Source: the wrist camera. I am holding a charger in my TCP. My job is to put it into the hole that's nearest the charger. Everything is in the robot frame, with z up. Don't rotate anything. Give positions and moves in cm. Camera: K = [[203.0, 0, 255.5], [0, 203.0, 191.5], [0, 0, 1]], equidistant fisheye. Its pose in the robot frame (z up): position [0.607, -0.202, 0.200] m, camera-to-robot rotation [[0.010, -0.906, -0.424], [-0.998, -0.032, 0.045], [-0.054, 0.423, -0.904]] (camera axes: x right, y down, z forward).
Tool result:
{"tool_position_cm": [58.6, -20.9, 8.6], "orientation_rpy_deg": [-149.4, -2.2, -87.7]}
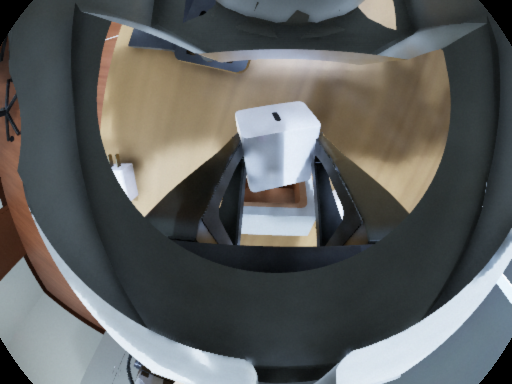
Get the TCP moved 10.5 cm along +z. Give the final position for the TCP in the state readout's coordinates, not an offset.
[58.6, -20.9, 19.1]
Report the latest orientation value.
[-149.4, -2.2, -87.7]
